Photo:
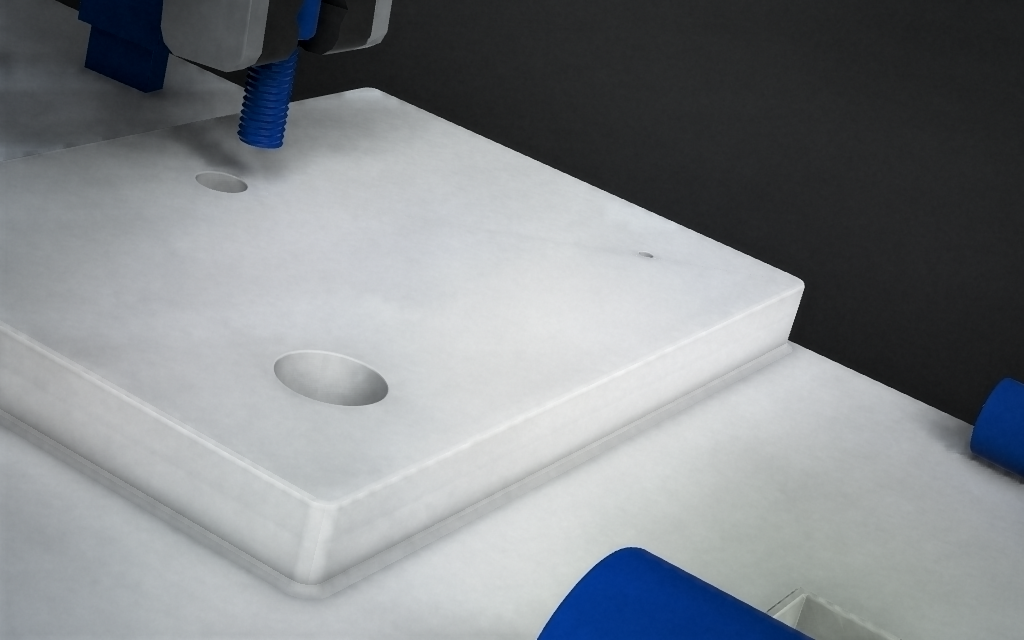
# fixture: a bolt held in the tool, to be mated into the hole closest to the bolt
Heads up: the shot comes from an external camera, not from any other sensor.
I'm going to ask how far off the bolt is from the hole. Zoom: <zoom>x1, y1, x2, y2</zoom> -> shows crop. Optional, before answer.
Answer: <zoom>150, 50, 340, 240</zoom>
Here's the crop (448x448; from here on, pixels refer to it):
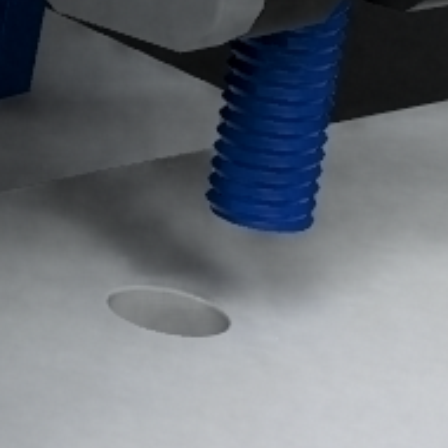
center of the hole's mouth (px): [169, 310]
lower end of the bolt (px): [258, 213]
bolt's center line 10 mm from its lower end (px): [280, 84]
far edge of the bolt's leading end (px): [261, 196]
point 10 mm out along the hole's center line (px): [194, 184]
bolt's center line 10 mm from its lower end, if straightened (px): [285, 86]
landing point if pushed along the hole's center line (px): [237, 317]

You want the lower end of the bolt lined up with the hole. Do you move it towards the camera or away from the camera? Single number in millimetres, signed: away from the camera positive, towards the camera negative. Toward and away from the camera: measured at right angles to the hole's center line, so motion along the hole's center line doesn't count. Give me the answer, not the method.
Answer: -1

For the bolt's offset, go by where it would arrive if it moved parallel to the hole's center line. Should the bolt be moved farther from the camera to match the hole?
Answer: No

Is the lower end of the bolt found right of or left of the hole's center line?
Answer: right

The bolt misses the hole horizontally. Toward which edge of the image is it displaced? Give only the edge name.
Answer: right

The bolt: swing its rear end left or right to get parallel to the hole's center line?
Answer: right

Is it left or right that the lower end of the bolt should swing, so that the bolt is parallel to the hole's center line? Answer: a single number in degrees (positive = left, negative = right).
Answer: 2

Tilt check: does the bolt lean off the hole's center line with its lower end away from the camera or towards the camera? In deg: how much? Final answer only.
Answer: towards, 2°
